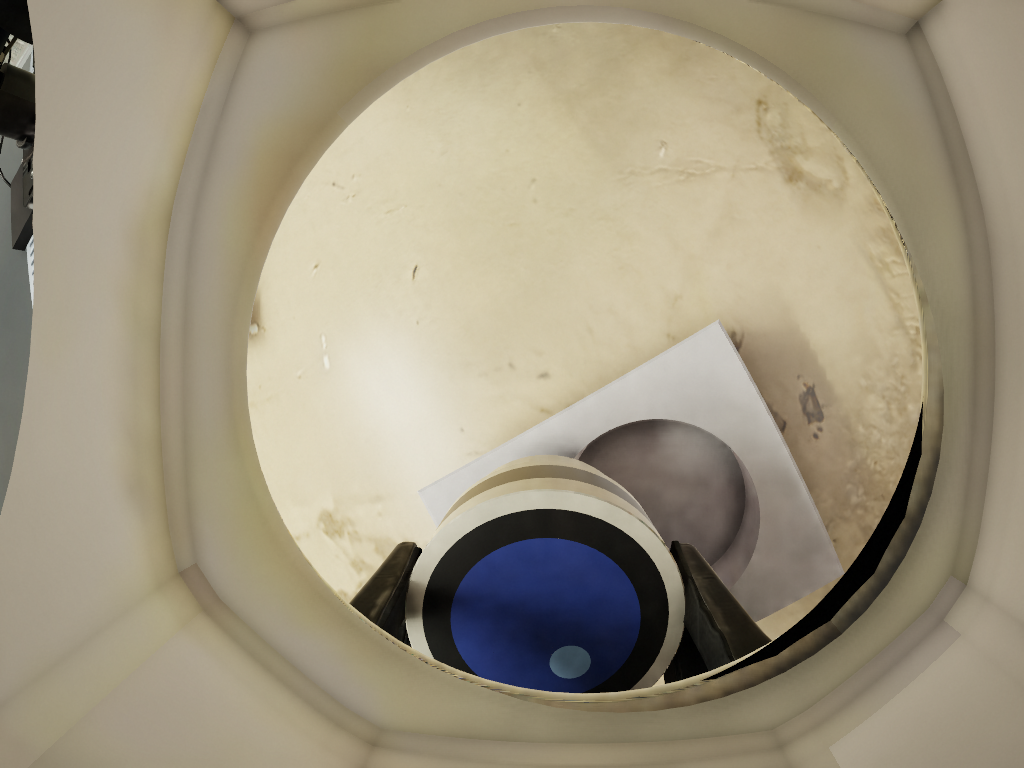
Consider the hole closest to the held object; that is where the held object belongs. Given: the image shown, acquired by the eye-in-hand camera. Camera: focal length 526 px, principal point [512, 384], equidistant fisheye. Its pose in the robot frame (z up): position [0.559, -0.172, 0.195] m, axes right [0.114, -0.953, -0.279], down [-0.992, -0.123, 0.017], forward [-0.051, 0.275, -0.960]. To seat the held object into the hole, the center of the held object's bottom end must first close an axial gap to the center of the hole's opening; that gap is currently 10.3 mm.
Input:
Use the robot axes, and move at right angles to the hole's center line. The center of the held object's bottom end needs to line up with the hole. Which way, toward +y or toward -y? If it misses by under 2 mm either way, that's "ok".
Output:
-y
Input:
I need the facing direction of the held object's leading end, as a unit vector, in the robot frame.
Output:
[0.01, 0.22, -0.97]
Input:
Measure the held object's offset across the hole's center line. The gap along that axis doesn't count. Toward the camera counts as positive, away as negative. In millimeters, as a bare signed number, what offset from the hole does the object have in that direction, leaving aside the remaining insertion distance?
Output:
-12.8
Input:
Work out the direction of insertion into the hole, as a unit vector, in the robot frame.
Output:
[0.00, 0.00, -1.00]
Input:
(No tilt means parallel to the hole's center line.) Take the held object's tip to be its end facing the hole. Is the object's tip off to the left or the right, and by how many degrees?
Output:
The left, 12.7°
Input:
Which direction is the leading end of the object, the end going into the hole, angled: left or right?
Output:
left
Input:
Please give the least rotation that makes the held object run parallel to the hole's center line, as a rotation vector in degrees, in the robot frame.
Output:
[-13, 1, 0]
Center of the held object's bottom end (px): [545, 542]
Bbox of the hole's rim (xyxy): [551, 419, 760, 620]
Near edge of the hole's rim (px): [694, 425]
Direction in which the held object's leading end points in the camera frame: [0.06, -0.05, 1.00]
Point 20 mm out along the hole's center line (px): [653, 547]
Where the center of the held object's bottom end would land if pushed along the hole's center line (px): [553, 531]
